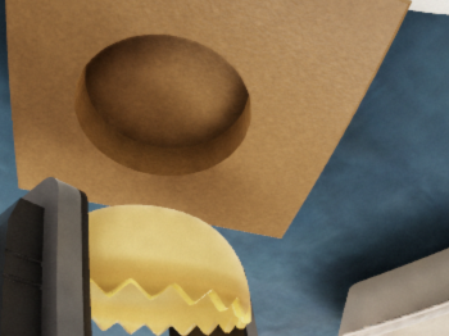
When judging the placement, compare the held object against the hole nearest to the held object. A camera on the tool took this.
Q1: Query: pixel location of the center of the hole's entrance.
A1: (161, 113)
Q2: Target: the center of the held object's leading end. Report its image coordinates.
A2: (146, 225)
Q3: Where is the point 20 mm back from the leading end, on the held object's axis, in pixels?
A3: (138, 313)
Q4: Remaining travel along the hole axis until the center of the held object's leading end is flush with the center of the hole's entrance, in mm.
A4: 37.1 mm
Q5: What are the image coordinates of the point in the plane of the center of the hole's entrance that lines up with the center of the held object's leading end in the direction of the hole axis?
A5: (163, 121)
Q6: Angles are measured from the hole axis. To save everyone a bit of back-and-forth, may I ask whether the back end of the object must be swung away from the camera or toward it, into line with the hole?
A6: Toward
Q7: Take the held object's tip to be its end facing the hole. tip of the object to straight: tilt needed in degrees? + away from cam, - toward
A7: +16°
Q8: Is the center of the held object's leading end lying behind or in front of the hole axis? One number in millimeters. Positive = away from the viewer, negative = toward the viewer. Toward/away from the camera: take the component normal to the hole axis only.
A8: 2.9
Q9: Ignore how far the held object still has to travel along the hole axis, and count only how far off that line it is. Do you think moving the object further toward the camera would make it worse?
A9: No
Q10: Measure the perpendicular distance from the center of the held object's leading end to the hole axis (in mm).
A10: 3.0 mm
